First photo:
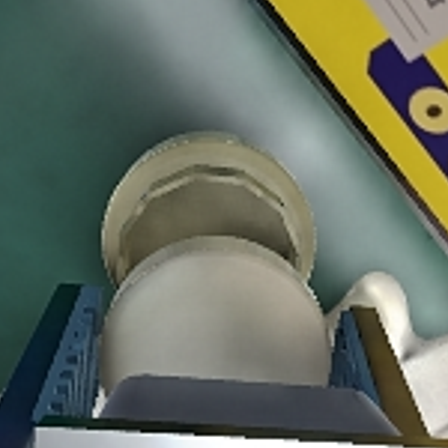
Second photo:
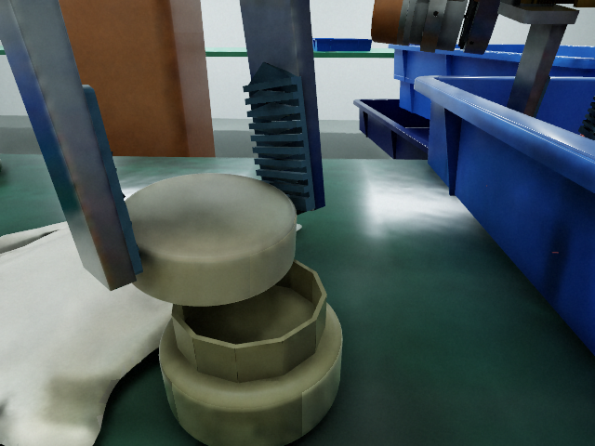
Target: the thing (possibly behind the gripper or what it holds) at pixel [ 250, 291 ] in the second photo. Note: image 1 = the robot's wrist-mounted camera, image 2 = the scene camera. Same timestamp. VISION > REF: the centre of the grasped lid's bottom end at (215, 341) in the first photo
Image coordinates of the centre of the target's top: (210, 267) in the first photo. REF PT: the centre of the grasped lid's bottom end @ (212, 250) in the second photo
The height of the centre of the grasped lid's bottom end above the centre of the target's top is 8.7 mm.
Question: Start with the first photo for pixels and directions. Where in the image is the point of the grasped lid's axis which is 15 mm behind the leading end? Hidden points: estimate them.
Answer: (216, 364)

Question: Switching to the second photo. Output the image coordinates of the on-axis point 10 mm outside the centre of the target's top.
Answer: (248, 263)

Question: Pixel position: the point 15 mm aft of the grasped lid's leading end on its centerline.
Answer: (210, 208)

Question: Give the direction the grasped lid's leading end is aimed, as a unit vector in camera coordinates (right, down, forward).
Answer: [-0.07, 0.86, 0.51]

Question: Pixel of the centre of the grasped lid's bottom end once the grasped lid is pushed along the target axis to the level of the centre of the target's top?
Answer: (214, 272)

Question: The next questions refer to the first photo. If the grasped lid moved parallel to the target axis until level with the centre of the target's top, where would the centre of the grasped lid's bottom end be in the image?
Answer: (215, 326)

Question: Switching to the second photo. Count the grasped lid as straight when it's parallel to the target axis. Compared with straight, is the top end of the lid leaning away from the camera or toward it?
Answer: Toward

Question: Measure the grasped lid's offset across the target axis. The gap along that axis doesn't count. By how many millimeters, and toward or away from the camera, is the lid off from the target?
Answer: 12.2 mm away from the camera.

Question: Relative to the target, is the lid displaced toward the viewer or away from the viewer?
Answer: Away from the viewer

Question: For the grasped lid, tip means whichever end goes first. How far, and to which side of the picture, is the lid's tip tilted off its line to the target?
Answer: 3° to the left

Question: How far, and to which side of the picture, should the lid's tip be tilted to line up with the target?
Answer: 3° to the right

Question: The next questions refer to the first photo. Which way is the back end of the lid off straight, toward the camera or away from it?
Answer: Toward the camera, by 6°.

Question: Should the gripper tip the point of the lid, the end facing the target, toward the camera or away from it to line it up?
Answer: Toward the camera
